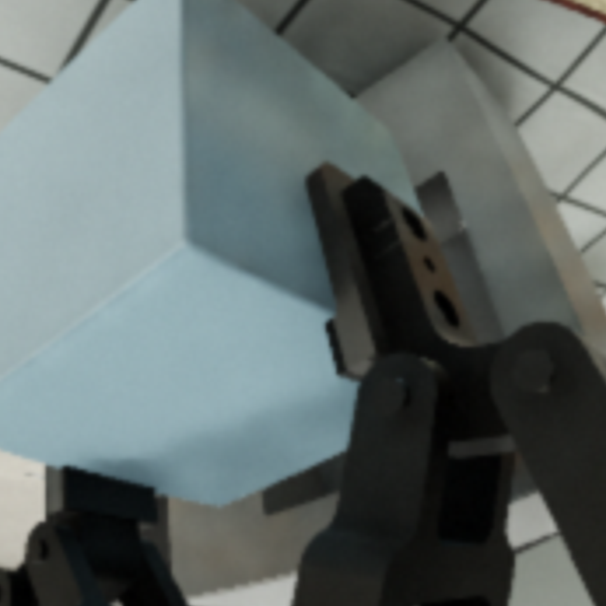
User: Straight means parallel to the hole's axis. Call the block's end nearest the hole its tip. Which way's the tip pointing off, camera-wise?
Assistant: Toward the camera.
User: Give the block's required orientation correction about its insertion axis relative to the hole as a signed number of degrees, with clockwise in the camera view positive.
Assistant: 2°
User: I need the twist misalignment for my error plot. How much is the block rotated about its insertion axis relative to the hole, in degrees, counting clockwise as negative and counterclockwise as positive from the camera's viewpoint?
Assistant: 2°
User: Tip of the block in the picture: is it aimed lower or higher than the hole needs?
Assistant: higher
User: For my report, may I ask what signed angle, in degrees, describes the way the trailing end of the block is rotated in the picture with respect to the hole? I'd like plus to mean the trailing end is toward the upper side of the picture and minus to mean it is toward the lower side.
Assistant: -3°
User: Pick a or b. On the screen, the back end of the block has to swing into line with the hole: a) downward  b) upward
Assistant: b
